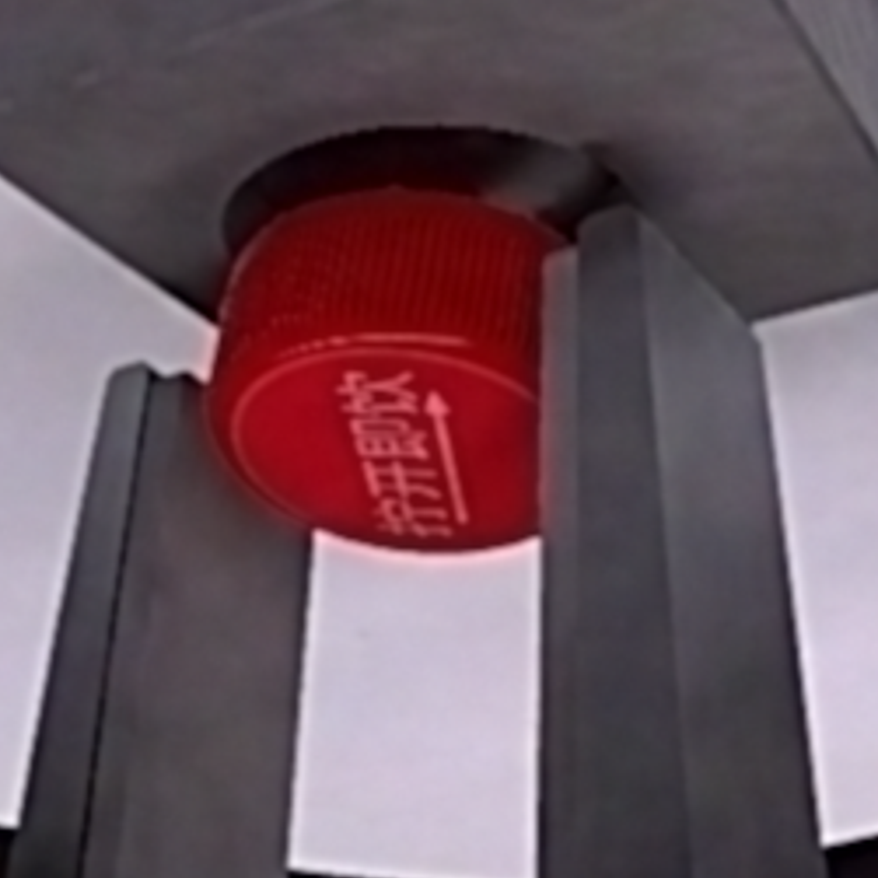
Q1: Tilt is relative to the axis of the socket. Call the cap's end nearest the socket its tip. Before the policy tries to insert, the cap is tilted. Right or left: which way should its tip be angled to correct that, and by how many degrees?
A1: Left, 7.2 degrees
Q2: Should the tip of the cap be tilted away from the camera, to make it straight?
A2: No
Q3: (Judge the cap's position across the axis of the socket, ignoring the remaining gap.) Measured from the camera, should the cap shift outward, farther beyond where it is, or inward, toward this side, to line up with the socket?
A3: Inward
